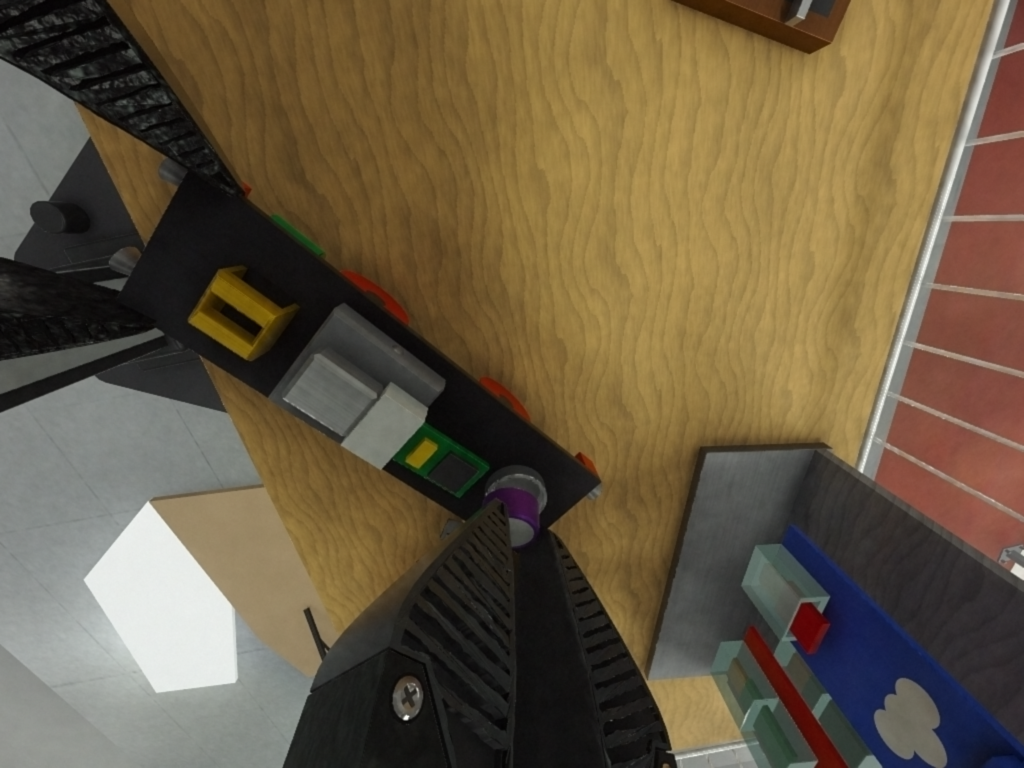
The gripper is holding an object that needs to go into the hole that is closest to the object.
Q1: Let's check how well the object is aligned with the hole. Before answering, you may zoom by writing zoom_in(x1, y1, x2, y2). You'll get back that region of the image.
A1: zoom_in(390, 390, 580, 580)
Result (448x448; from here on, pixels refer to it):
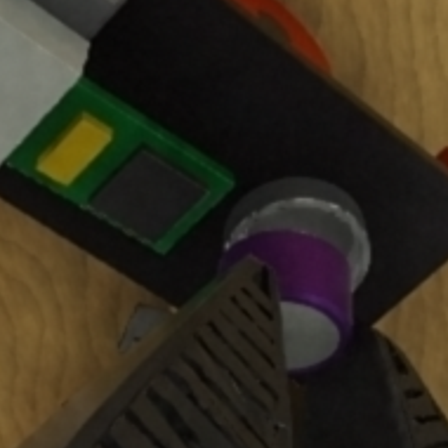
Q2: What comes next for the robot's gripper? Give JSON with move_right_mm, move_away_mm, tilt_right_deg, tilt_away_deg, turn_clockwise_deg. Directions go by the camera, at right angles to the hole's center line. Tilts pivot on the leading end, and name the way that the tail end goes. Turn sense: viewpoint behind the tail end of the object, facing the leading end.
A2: {"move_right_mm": 2.0, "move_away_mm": 11.4, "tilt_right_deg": 8, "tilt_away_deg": -11, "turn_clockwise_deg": 0}
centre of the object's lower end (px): (284, 270)
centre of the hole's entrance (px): (297, 259)
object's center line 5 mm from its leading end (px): (283, 302)
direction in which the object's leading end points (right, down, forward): [0.04, -0.58, 0.81]
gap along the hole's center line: 14.8 mm
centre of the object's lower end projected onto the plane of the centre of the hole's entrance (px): (277, 202)
